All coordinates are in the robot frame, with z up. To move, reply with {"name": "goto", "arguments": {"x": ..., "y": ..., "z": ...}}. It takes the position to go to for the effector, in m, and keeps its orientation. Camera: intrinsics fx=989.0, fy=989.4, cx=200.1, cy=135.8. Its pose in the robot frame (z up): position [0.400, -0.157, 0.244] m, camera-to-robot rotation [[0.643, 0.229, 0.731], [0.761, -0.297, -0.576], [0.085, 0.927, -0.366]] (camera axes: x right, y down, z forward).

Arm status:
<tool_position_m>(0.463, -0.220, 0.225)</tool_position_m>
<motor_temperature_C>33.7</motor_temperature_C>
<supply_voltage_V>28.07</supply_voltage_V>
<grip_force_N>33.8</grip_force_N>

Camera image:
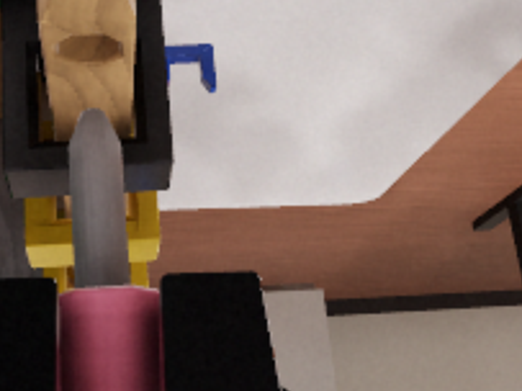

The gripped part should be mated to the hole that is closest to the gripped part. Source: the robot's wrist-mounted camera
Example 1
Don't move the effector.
{"name": "goto", "arguments": {"x": 0.463, "y": -0.220, "z": 0.225}}

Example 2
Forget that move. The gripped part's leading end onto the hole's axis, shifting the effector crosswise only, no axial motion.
{"name": "goto", "arguments": {"x": 0.461, "y": -0.218, "z": 0.225}}

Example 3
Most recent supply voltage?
28.07 V
